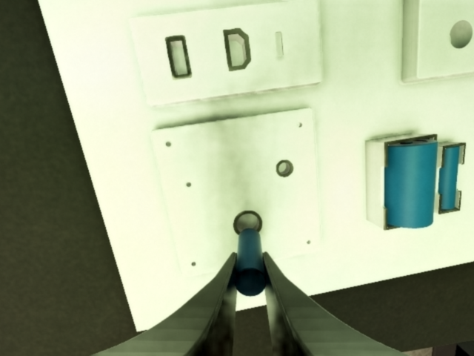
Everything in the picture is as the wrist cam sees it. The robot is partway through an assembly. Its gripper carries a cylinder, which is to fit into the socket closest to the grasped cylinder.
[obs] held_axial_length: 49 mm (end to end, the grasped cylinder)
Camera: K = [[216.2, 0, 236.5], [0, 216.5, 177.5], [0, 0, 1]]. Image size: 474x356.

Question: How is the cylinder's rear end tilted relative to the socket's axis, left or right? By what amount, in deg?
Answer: Left, 8 deg
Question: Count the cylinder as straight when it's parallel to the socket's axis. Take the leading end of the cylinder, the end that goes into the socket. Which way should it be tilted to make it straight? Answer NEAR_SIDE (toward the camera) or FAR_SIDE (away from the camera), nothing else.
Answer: NEAR_SIDE
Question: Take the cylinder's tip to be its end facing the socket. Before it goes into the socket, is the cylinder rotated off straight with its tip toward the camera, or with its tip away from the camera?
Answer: It's rotated with its tip away from the camera.
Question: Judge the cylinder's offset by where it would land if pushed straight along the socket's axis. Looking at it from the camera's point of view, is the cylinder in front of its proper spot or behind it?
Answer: behind
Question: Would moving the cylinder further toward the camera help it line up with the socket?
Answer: Yes
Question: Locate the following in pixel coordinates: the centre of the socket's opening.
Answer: [248, 224]
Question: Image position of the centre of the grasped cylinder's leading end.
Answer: [249, 238]
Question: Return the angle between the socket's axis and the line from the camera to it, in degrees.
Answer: 26 deg
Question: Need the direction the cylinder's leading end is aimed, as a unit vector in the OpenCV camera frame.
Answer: [0.05, -0.18, 0.98]
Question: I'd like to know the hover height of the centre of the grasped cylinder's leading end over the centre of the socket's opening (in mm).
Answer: 6 mm
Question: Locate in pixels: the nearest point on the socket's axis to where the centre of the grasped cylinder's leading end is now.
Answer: [249, 228]
